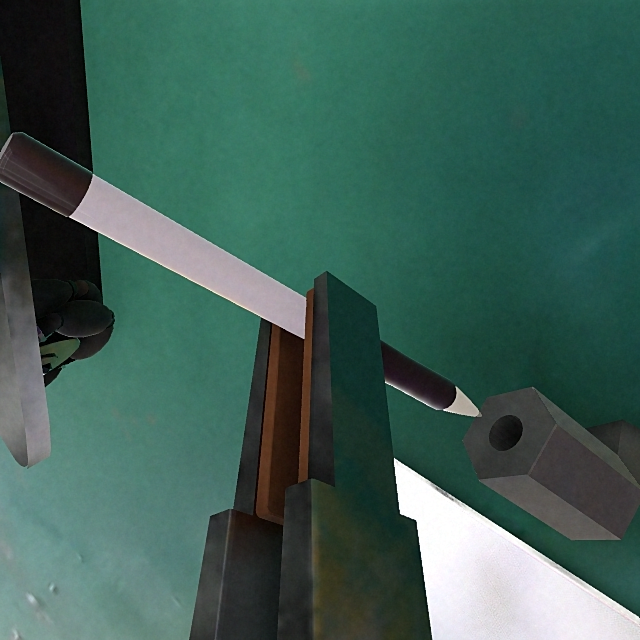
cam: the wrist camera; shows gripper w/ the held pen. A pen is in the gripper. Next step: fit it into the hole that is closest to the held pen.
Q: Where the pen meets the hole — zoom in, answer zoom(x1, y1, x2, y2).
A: zoom(400, 340, 560, 500)
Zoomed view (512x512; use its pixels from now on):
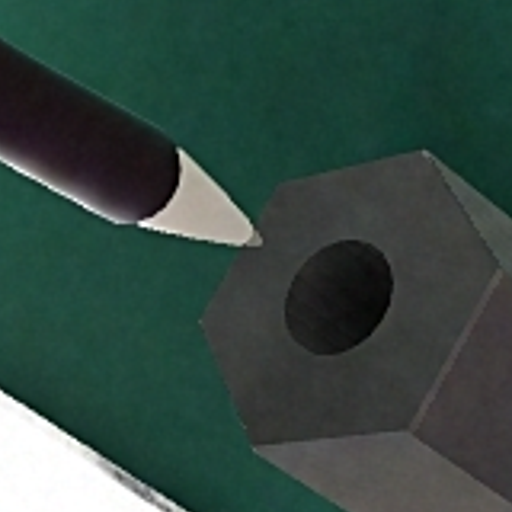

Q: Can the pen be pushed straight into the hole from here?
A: Not yet. Tilt the pen's rear end 4 degrees up in the image and 13 degrees away from the camera, pivoting on its leading end. Then push it straight in.

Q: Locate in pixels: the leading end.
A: [259, 242]

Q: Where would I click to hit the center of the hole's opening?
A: [337, 296]

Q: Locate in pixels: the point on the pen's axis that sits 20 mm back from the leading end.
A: [140, 176]

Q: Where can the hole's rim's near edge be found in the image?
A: [378, 326]

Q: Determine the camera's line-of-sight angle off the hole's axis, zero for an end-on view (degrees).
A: 44

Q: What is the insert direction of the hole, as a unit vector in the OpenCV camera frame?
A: [0.74, 0.52, 0.42]

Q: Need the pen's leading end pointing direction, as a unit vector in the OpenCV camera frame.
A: [0.70, 0.39, 0.60]

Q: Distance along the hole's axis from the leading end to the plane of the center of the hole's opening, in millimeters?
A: 12 mm

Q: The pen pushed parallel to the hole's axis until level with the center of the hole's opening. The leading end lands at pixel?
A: [337, 298]

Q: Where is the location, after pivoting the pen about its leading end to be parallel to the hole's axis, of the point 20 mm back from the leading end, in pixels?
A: [120, 141]
